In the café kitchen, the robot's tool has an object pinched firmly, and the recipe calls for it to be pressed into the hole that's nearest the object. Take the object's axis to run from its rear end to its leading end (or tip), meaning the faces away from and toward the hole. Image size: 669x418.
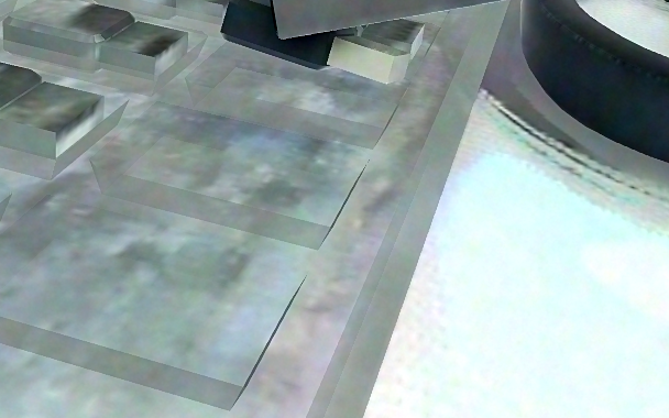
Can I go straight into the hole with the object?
No. Swing the object's rear end 10° left and 17° towards the camera, pivoting on its leading end. Roll it 4° counterclockwise, as seen from its rear end. Move the object 4 mm away from the camera. Then slide it straight in.

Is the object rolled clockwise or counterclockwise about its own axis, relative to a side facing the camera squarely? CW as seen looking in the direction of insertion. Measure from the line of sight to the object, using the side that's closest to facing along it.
Clockwise
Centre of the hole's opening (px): [302, 79]
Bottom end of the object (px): [310, 62]
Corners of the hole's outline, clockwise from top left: [181, 81], [231, 37], [413, 78], [385, 128]
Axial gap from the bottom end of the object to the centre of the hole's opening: 5 mm
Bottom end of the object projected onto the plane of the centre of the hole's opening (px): [307, 91]
